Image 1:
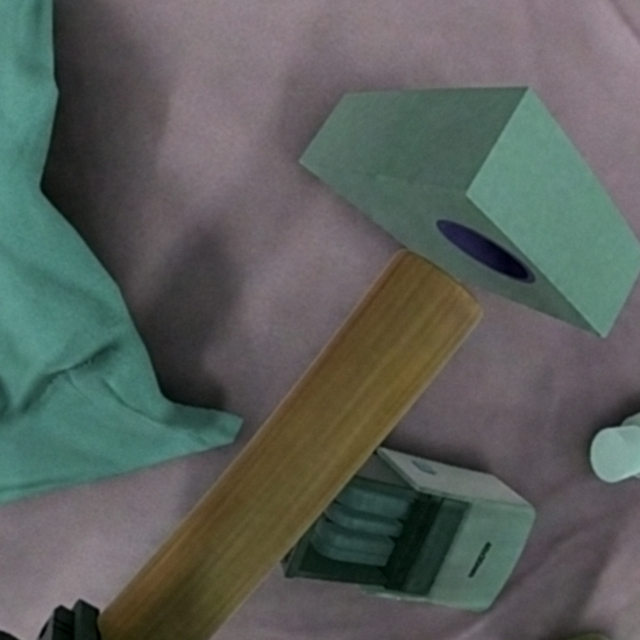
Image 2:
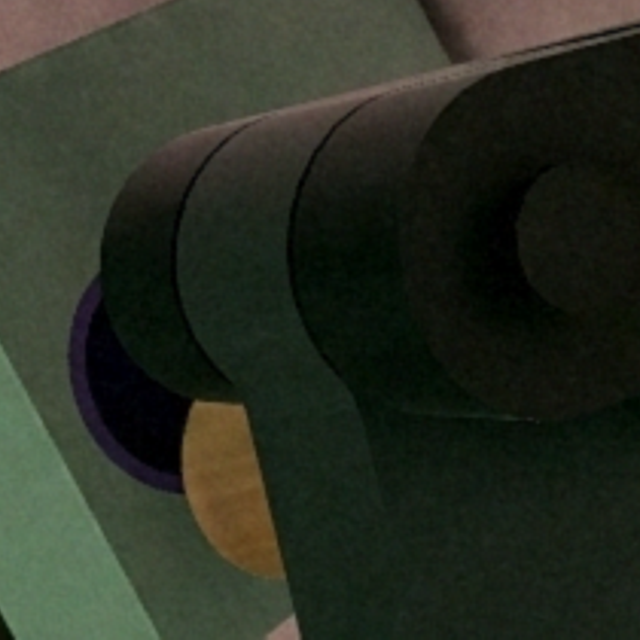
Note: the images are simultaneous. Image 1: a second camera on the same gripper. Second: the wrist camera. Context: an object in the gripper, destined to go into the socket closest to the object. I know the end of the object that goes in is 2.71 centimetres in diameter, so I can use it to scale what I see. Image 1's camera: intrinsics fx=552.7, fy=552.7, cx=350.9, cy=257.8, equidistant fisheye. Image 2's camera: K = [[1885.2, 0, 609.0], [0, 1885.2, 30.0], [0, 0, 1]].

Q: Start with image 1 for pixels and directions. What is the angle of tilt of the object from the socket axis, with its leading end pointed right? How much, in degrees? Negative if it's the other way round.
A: +6
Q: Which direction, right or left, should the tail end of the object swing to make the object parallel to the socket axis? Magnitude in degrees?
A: Right, 6 deg
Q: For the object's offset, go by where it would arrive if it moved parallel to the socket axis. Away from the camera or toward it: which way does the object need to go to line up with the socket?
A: away
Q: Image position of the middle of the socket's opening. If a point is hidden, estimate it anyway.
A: [485, 252]
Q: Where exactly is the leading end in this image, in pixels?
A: [443, 279]
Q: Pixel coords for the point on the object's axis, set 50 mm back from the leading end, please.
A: [321, 434]
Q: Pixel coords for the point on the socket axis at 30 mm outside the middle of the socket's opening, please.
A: [429, 343]
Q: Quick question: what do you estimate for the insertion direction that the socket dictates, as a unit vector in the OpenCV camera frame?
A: [0.54, -0.84, 0.09]
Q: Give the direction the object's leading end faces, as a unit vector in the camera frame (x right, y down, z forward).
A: [0.62, -0.78, 0.07]
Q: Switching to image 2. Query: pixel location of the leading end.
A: [266, 464]
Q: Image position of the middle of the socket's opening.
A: [185, 364]
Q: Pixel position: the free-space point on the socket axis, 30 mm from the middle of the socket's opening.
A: [323, 307]
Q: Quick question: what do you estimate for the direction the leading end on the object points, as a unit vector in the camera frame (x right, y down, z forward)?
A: [-0.75, 0.29, 0.60]
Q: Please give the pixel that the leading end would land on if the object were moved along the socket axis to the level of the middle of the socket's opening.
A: [200, 486]
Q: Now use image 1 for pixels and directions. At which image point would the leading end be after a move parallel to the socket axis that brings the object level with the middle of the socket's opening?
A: [473, 230]
